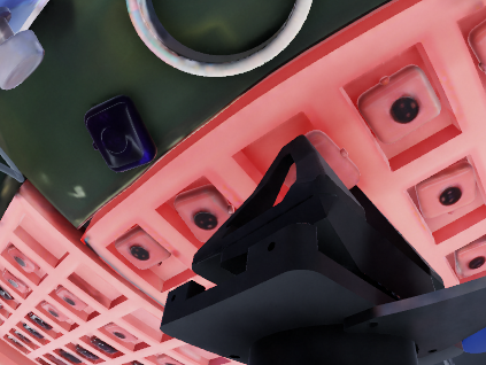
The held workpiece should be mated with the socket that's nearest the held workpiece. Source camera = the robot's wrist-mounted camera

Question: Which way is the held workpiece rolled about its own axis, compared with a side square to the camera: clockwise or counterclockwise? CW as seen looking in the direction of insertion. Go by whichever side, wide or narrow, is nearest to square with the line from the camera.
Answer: Counterclockwise
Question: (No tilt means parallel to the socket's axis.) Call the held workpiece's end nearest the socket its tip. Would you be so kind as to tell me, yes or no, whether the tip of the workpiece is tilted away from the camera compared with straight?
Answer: No
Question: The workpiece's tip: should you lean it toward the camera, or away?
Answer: away
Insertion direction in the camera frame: [-0.06, -0.52, 0.85]
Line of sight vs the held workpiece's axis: 36 degrees
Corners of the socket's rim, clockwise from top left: [230, 156], [302, 110], [360, 189], [294, 225]
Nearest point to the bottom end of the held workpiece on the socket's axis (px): [297, 177]
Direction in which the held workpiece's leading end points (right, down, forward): [-0.13, -0.56, 0.82]
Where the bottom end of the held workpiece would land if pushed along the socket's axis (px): [316, 163]
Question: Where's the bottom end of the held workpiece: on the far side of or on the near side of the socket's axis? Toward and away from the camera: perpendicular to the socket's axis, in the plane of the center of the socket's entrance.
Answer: Near side
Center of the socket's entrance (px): [297, 173]
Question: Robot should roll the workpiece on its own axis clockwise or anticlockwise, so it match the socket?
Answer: clockwise
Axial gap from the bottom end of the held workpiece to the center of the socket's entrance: 3.9 mm
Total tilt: 5 degrees
